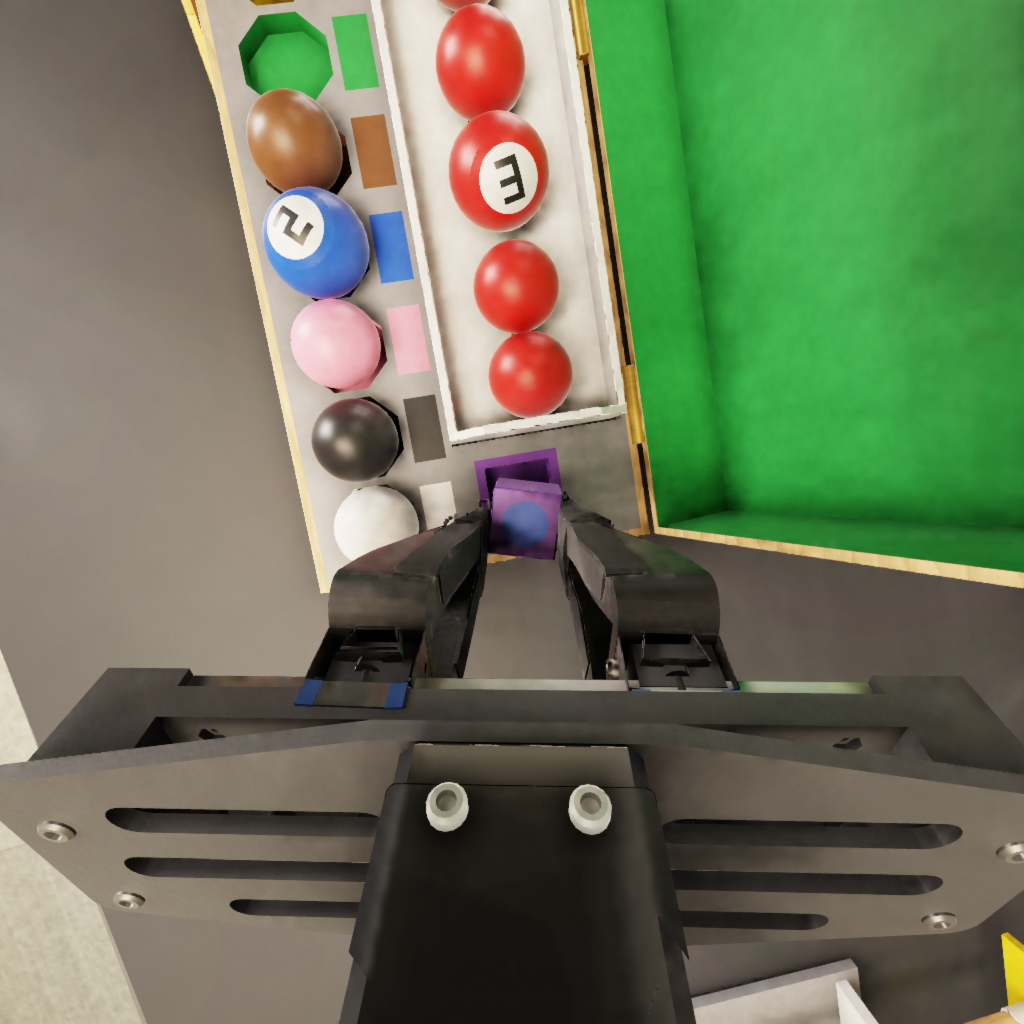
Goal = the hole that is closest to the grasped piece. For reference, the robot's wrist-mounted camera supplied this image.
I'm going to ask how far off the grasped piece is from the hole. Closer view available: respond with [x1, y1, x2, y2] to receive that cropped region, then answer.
[430, 420, 580, 570]
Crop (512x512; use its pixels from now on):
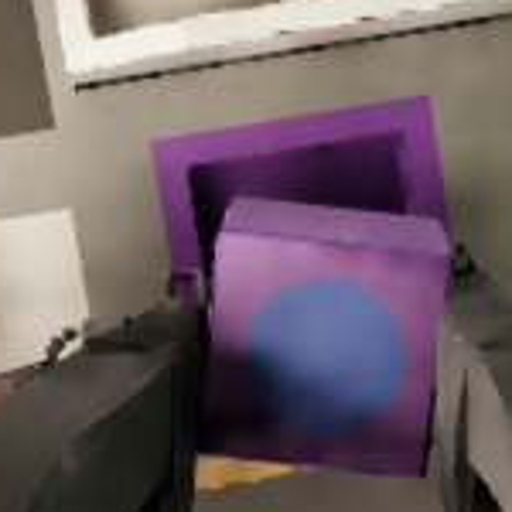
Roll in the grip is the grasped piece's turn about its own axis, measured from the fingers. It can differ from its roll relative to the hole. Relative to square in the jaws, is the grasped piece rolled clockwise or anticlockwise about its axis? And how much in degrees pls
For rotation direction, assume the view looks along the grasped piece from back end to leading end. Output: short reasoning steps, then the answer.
Across its leading end, its midline runs from [221, 297] to [428, 321]
Square in the fingers, that would run from [221, 309] to [429, 309]
So it's rolled about 7° clockwise
Answer: 7 degrees clockwise
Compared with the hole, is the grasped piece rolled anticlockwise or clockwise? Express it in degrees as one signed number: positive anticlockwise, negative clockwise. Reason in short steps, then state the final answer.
Across its leading end, its midline runs from [221, 297] to [428, 321]
Matched to the hole, that would run from [222, 323] to [428, 295]
So it's rolled about 15° clockwise
Answer: -15
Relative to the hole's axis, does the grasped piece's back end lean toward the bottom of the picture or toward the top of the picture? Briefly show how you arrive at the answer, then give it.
Leading end at [325, 309]
20 mm back along its center line: [323, 352]
If it were straight, that would be at [348, 327]
The difference has a component of 24.2 px toward the bottom of the picture
At about 10.58 px/mm, that's 24.2 / 10.58 = 2.3 mm
Its back end leans asin(2.3 / 20) = 7° that way, so its leading end points toward the top of the picture
Answer: down
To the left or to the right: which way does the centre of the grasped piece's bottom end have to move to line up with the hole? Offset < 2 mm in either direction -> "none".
none
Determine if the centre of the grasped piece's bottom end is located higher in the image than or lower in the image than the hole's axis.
lower
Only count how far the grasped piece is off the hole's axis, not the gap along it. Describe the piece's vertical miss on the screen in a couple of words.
Too far down
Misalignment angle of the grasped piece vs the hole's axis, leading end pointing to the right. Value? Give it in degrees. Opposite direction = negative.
7
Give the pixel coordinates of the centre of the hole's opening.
[312, 257]
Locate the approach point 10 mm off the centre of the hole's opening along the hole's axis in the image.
[322, 263]
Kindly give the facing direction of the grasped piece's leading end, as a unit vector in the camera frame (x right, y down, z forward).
[0.03, -0.20, 0.98]
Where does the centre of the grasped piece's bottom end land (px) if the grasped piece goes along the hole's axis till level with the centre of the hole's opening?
[312, 299]
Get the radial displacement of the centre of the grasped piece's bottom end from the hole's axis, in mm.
4.7
